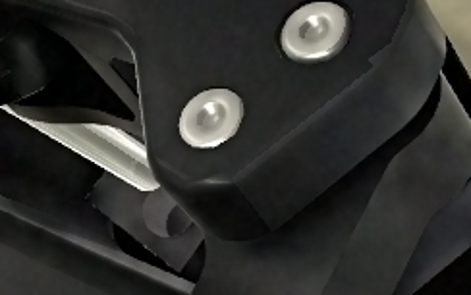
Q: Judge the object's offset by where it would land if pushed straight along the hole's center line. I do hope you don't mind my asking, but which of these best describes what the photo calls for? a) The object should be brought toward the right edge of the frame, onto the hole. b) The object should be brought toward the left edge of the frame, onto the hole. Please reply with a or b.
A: a

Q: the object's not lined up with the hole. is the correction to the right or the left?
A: to the right

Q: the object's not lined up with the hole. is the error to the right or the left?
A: to the left

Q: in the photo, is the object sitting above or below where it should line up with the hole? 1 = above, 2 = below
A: 1
